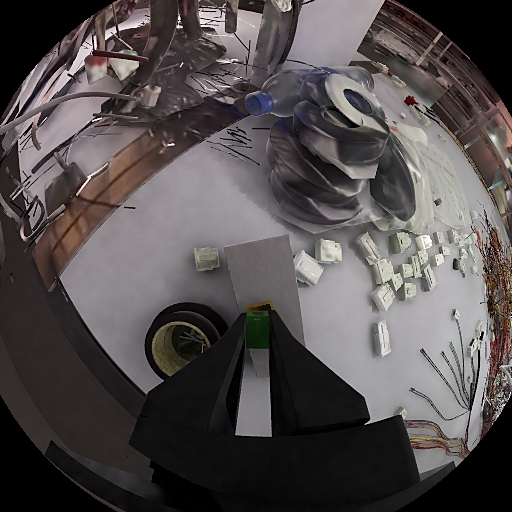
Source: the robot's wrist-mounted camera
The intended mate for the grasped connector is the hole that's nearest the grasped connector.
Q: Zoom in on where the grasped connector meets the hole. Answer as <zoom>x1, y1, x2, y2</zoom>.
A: <zoom>220, 280, 320, 380</zoom>
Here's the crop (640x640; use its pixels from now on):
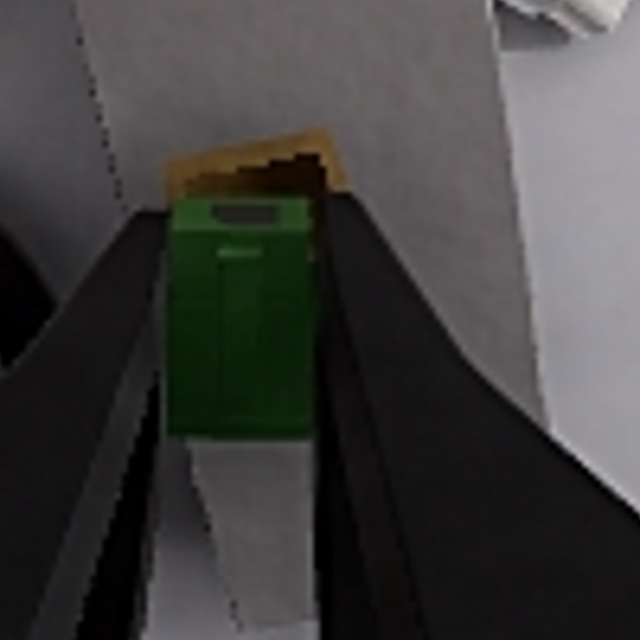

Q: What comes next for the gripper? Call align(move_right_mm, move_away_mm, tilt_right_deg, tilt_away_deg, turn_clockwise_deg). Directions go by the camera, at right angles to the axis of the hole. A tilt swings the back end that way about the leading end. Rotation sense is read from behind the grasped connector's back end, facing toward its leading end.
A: align(3.1, -1.8, 3, 1, -11)

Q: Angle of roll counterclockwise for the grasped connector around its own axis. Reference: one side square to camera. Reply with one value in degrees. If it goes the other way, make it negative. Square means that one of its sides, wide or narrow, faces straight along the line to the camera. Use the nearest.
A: 1.8
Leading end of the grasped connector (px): [241, 294]
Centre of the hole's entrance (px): [272, 269]
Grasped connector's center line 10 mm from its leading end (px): [239, 347]
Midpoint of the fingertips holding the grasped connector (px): [243, 252]
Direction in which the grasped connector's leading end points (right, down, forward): [0.03, -0.14, 0.99]
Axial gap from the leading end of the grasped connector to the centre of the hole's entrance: 1 mm
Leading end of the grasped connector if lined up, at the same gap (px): [272, 274]
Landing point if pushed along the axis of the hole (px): [240, 288]
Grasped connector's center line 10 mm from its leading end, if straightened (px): [246, 348]
